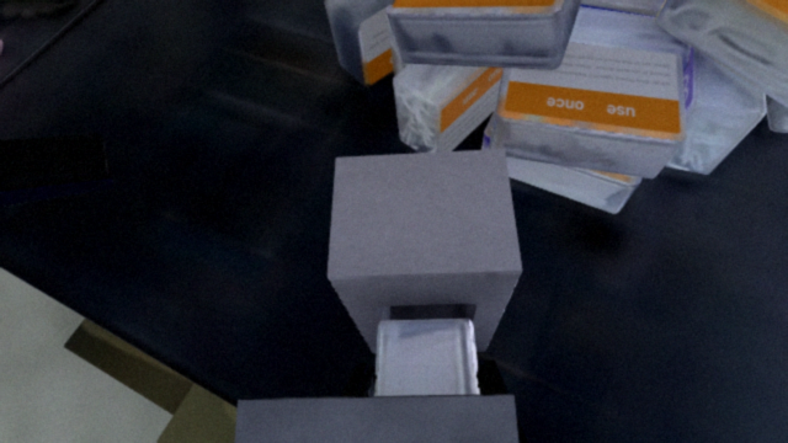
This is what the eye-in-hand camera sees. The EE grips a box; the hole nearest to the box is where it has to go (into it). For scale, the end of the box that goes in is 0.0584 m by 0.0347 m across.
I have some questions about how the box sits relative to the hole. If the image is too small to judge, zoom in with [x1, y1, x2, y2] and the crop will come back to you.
[290, 233, 500, 443]
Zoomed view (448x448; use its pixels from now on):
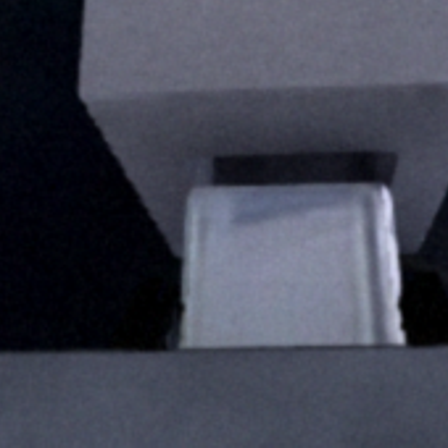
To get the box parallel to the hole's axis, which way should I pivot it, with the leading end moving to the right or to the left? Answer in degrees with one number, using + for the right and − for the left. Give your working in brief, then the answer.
Leading end at (294, 247)
10 mm back along its center line: (296, 298)
If it were straight, that would be at (296, 302)
The difference has a component of 0.4 px to the left
At about 5.45 px/mm, that's 0.4 / 5.45 = 0.1 mm
Its rear end leans asin(0.1 / 10) = 1° that way, so its leading end points to the right
Final answer: -1
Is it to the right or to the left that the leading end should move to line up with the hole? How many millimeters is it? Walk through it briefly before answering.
Leading end at (294, 247), hole at (293, 199)
Gap along the axis ≈ 9.8 mm
Pushed straight in, it lands at (292, 196)
Its miss has a component of 0.3 px to the left
Scale that way ≈ 5.12 px/mm
Offset = 0.3 / 5.12 = 0.1 mm
Final answer: right, 0.1 mm
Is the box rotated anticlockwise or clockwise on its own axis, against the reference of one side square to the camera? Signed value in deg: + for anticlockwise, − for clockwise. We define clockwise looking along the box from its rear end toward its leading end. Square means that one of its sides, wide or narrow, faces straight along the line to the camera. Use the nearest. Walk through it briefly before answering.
Across its leading end, its midline runs from (208, 249) to (381, 245)
Square to the camera, that would run from (208, 248) to (381, 246)
So it's rolled about 2° anticlockwise
Final answer: +2
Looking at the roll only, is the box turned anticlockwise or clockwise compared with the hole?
anticlockwise
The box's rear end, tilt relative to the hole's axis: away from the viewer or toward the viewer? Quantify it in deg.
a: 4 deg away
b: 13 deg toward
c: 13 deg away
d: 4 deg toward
b
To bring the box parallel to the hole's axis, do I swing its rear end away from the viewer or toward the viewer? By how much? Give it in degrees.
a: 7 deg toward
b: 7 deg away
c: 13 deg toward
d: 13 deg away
d
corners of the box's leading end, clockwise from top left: (190, 180), (384, 174), (380, 302), (223, 305)
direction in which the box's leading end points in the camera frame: [0.02, -0.75, 0.66]
